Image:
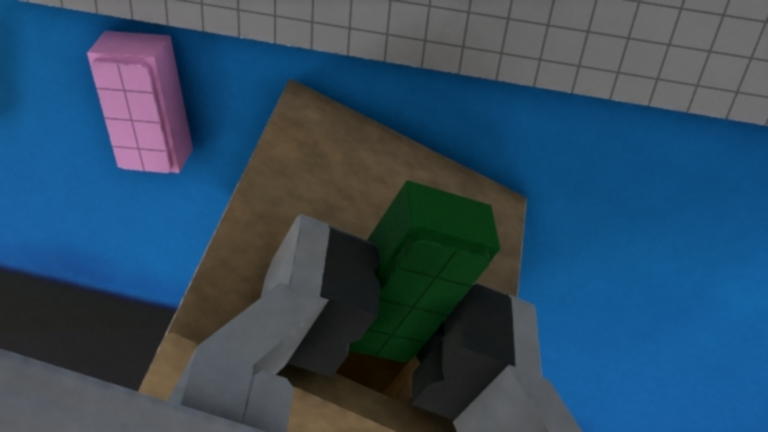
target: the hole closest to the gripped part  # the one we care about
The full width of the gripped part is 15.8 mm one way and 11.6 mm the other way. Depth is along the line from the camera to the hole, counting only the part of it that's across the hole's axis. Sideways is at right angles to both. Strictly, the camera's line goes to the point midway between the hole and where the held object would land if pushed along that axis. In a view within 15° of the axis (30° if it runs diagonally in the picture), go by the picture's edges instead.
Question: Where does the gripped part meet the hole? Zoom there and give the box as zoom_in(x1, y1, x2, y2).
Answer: zoom_in(190, 112, 510, 432)
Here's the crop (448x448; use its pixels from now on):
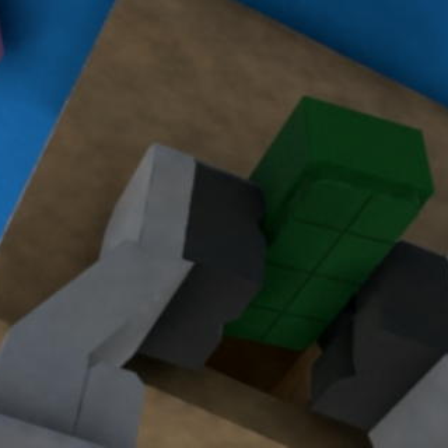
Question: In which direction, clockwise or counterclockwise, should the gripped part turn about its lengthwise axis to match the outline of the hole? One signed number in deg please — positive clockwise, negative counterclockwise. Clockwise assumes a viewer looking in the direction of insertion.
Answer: 15
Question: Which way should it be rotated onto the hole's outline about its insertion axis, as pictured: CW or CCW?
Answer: CW
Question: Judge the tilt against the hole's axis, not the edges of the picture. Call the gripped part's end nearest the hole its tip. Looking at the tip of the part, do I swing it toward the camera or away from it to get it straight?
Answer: Away
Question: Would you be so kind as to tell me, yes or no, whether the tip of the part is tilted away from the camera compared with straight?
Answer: No
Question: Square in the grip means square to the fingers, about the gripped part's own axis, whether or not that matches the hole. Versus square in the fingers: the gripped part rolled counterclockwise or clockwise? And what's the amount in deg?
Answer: Counterclockwise, 8°
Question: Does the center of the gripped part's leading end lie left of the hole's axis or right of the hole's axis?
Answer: Left
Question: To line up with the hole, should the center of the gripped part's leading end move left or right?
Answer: Right
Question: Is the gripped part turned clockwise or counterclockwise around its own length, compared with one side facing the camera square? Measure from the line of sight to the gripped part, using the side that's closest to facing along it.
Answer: Counterclockwise
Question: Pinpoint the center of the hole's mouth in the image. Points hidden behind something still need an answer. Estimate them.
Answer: (254, 338)
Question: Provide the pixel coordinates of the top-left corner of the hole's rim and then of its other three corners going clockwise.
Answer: (200, 266), (327, 325), (310, 413), (174, 352)
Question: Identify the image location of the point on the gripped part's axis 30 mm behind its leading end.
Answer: (363, 159)
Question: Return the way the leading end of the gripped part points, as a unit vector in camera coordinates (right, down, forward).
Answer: [-0.43, 0.65, 0.63]
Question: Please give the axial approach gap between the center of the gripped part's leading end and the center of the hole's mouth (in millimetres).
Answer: 3.0 mm
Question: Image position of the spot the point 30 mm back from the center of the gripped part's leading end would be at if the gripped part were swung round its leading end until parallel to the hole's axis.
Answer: (362, 164)
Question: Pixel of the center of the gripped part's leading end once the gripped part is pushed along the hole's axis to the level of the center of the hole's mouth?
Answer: (241, 323)
